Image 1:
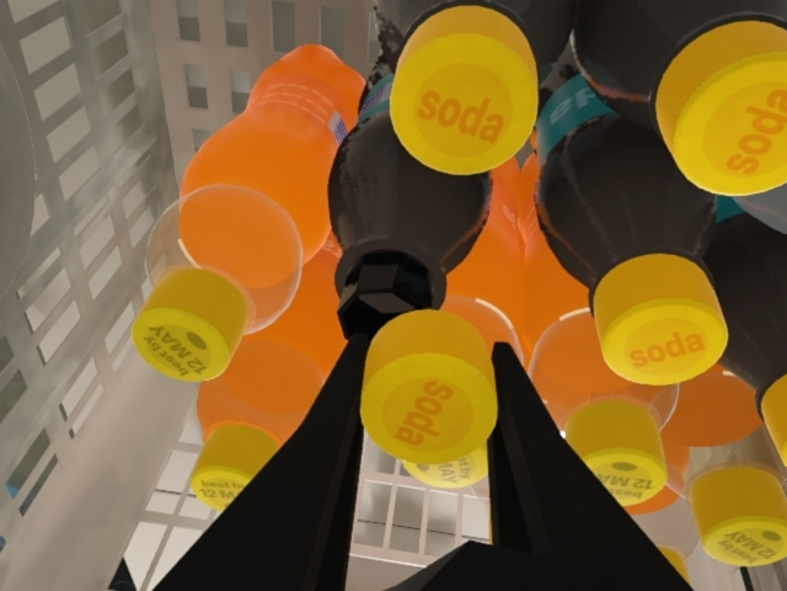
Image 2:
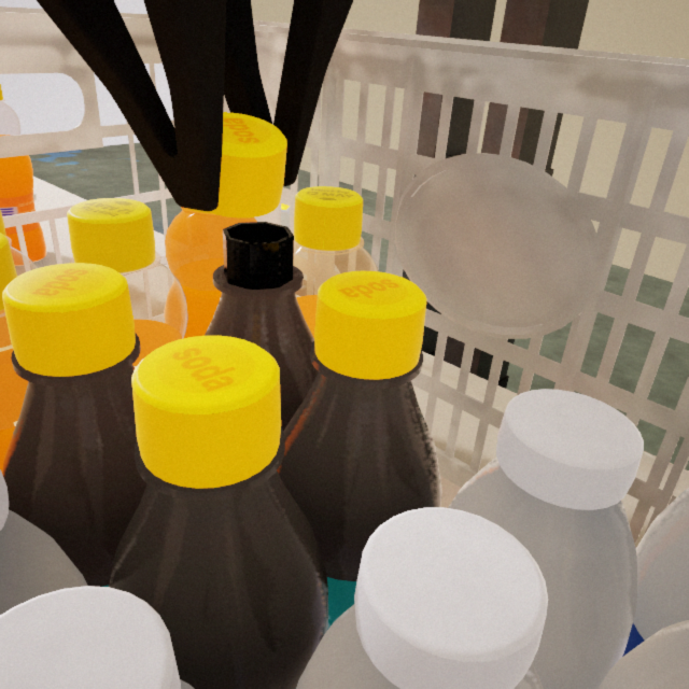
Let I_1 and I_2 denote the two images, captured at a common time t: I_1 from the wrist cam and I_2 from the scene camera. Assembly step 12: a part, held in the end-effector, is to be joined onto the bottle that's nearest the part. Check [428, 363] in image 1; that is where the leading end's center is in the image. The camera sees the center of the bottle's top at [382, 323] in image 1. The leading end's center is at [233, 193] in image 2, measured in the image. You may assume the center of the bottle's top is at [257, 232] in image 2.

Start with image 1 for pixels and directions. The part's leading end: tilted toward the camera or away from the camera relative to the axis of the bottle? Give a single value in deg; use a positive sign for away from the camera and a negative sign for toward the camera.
13
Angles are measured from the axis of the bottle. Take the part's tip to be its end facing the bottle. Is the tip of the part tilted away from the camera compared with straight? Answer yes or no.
yes
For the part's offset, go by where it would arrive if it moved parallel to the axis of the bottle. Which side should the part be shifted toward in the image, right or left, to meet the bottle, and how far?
Left, 12 mm
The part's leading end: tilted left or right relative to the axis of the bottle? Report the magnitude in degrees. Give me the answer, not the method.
Left, 3°
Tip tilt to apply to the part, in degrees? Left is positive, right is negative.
-3°
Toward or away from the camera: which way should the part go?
Away from the camera
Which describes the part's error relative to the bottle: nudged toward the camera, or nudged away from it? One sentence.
It's nudged toward the camera.
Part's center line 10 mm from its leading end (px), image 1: [428, 389]
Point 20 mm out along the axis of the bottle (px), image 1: [369, 382]
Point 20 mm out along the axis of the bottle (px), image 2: [257, 169]
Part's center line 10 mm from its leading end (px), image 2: [235, 161]
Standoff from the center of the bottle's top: 15 mm
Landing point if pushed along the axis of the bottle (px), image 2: [234, 243]
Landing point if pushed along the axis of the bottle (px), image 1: [433, 319]
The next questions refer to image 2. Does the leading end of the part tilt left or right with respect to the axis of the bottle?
Left
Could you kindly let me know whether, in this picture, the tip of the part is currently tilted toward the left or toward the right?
The tip is tilted toward the left.
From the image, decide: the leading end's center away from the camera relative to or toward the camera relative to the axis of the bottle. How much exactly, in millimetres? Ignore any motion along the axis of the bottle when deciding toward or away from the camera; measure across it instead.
Toward, 11 mm
